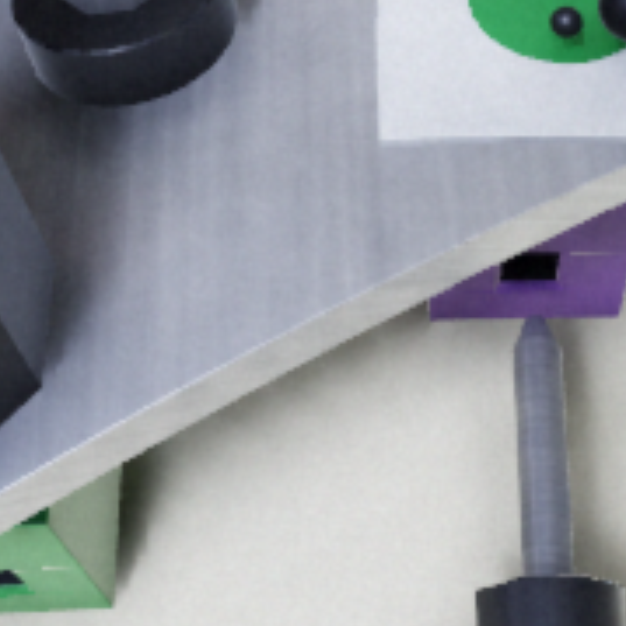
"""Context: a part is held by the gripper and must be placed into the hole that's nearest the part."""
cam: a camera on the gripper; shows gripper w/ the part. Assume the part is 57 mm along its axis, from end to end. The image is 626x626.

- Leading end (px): x=534, y=317
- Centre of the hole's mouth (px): x=530, y=270
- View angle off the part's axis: 63.1°
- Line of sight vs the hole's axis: 57.1°
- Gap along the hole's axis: 8.4 mm
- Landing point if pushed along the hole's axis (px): x=529, y=250

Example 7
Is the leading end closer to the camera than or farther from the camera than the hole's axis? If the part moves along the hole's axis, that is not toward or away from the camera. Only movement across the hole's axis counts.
Closer

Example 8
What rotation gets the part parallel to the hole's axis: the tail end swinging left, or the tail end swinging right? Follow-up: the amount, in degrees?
0.7° right

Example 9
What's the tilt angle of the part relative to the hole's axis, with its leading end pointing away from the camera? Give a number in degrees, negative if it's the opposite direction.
-3.9
